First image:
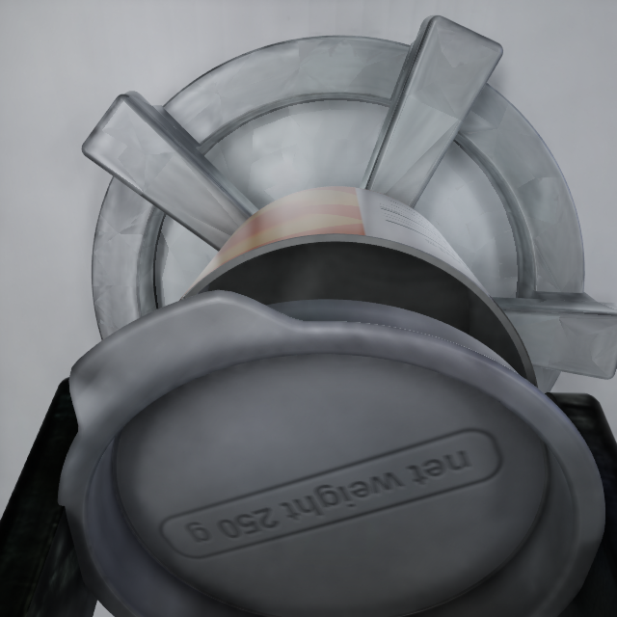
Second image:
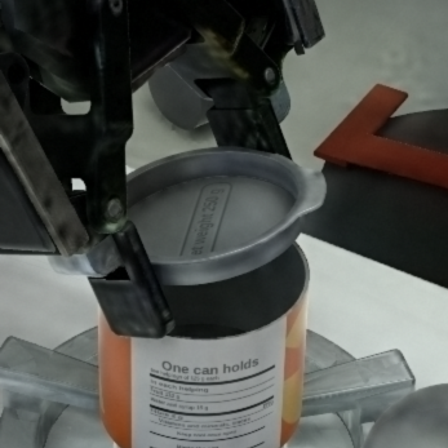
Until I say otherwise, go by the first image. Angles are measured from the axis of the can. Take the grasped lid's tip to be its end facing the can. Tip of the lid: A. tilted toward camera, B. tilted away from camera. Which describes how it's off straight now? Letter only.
A

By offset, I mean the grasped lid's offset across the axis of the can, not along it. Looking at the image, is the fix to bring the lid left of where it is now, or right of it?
The fix is to bring it right.

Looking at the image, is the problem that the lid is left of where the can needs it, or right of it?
It's left of it.
